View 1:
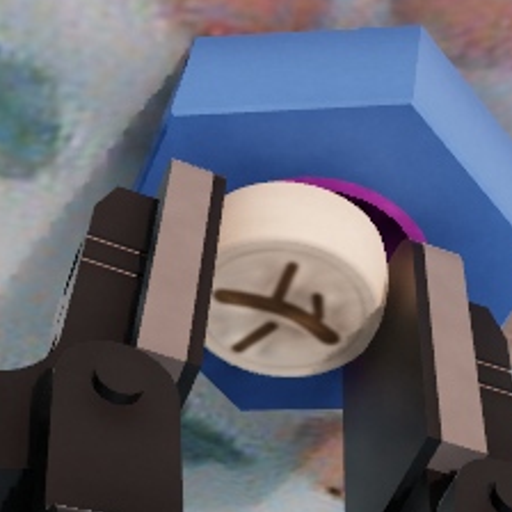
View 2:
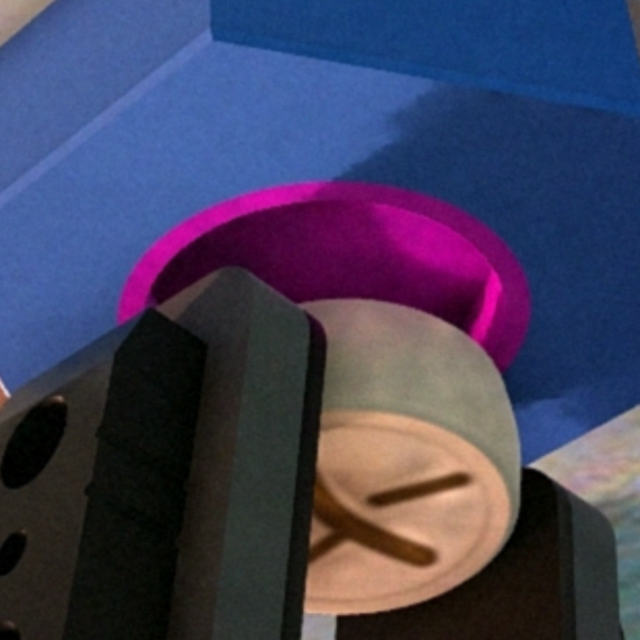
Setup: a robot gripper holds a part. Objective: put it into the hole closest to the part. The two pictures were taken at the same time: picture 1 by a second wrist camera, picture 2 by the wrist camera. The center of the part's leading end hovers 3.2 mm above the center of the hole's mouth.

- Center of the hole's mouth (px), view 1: (318, 271)
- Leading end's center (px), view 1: (287, 253)
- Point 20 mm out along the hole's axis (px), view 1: (299, 379)
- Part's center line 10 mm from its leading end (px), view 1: (281, 310)
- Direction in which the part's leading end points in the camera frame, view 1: [0.06, -0.65, 0.75]
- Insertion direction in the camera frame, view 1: [0.10, -0.60, 0.79]
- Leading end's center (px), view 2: (340, 409)
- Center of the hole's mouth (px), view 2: (323, 324)
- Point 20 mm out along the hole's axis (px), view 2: (338, 560)
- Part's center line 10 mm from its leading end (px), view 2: (345, 517)
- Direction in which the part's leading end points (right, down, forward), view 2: [0.00, -0.70, 0.71]
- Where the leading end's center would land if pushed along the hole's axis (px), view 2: (338, 375)
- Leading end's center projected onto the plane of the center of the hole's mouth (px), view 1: (290, 238)
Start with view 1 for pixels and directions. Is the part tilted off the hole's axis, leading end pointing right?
No
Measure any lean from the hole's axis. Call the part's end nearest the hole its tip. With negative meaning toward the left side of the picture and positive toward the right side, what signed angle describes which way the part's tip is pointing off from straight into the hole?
-3°
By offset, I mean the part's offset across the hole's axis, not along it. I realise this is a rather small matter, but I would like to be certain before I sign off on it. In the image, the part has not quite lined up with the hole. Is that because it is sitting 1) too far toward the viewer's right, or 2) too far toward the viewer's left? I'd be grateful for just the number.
2
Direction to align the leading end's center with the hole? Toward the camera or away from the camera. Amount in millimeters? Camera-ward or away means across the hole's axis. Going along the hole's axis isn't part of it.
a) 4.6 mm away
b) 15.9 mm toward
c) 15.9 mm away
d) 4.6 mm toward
a
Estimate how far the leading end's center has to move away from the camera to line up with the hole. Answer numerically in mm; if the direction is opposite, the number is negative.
4.6
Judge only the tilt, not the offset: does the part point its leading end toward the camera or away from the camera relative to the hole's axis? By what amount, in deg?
Toward, 3°
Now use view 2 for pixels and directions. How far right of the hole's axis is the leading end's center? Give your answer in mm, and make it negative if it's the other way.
0.8
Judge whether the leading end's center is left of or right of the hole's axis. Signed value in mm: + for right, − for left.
0.8
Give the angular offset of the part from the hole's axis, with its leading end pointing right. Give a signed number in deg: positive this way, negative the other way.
1
